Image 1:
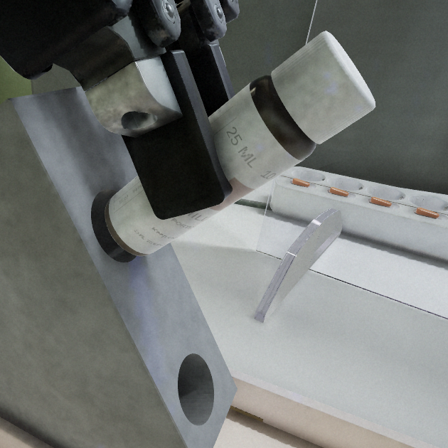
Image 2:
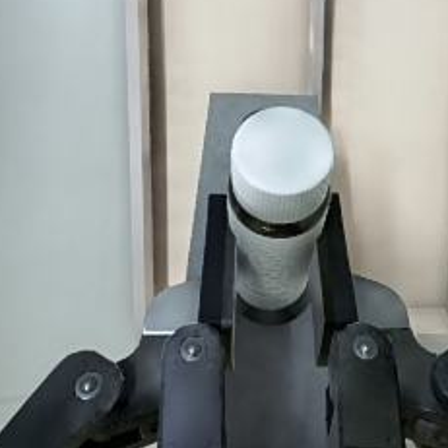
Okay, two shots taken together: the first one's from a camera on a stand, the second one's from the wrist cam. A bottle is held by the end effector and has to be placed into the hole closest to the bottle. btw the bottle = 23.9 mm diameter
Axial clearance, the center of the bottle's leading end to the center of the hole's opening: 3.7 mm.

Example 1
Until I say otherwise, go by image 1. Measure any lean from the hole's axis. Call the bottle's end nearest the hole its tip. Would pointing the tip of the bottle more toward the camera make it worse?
No
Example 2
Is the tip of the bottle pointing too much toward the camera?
No
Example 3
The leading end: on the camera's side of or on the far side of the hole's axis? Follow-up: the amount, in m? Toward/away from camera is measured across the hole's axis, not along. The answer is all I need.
0.0008 m to the far side
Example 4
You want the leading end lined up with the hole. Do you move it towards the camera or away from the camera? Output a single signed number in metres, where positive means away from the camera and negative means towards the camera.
-0.0008
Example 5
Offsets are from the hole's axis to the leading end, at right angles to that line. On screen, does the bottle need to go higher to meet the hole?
Yes
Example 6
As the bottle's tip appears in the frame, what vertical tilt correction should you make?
Tip tilted up
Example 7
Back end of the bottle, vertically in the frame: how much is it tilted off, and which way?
13°, up
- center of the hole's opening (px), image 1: (117, 225)
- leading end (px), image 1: (129, 227)
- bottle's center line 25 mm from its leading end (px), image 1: (181, 190)
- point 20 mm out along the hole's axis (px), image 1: (164, 208)
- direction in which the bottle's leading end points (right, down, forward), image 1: [-0.64, 0.42, 0.64]
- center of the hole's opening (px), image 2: (271, 285)
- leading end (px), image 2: (270, 273)
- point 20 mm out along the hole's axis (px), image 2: (273, 249)
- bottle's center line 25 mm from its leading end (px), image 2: (273, 244)
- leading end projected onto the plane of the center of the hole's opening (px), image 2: (269, 279)
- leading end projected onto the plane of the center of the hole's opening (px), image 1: (121, 230)
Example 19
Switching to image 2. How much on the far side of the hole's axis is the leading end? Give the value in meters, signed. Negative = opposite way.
0.0020
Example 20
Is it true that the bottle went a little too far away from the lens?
Yes
